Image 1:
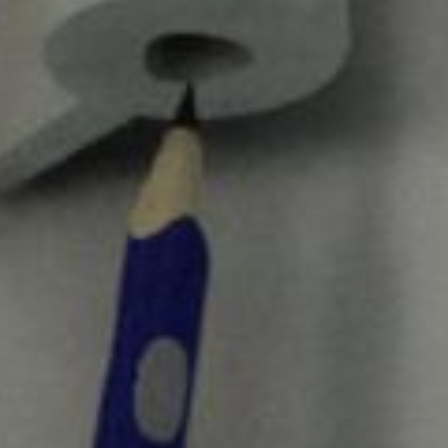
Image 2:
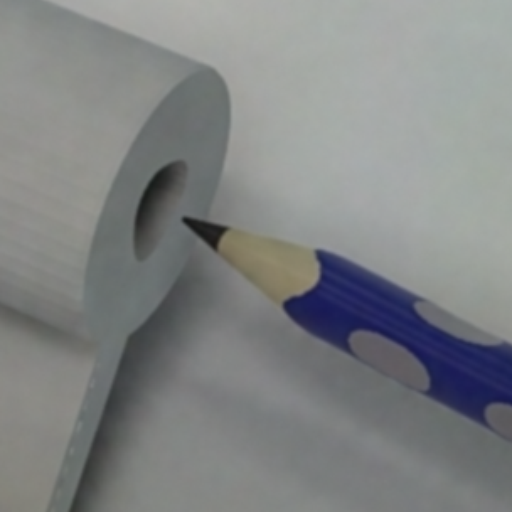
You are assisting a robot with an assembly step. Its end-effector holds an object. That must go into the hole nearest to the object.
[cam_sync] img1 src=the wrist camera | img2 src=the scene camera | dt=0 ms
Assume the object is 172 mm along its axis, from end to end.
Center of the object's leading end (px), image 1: (190, 84)
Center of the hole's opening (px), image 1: (194, 57)
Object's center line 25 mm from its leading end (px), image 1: (148, 363)
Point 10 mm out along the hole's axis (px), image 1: (196, 166)
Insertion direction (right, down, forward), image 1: [0.00, -0.93, 0.36]
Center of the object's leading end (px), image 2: (183, 218)
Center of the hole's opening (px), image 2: (158, 207)
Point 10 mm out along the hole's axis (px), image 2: (259, 250)
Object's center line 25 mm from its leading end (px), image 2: (418, 342)
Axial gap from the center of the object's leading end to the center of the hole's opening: 2.6 mm
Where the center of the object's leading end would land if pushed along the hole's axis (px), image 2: (156, 207)
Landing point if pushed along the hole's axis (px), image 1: (190, 56)

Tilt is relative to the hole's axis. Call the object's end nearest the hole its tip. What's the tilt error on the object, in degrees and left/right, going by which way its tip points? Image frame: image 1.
9° right

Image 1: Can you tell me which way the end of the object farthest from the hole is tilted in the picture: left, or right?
Left

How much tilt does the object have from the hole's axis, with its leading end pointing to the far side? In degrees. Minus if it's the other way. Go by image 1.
4
